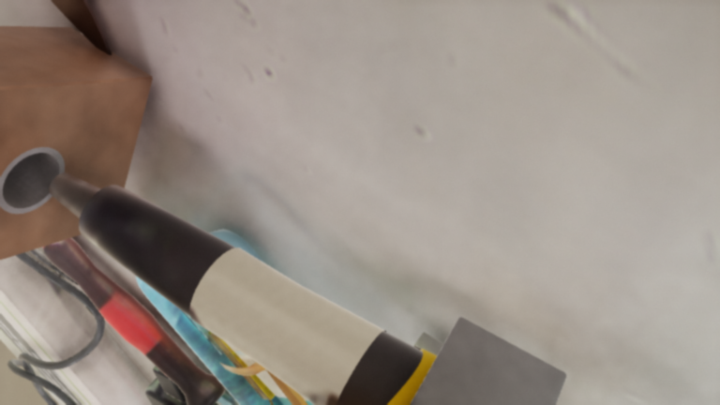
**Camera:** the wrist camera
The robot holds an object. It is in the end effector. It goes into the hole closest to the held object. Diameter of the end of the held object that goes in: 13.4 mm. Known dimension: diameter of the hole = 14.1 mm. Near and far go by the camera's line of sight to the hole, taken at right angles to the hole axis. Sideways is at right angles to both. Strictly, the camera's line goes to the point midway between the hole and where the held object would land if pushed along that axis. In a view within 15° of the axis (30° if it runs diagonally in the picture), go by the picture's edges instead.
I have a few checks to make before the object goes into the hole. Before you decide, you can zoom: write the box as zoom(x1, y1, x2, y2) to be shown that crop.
zoom(0, 20, 320, 340)
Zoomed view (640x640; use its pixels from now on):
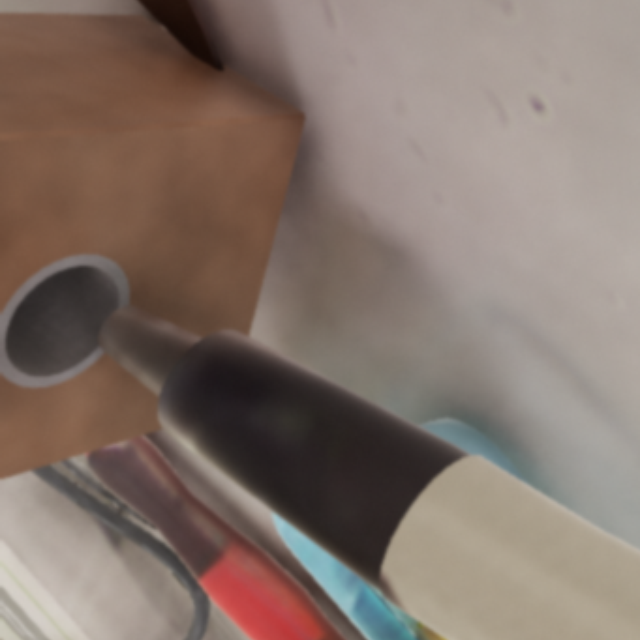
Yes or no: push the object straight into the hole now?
No. Swing the object's rear end 3 deg toward the bottom of the picture, pivoting on its leading end. Shift the object 2.9 mm toward the bottom of the picture and 2.0 mm nearer to the camera. Then push it straight in.
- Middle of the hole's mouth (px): [64, 321]
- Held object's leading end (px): [120, 329]
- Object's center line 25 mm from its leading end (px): [289, 435]
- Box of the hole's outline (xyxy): [5, 265, 118, 376]
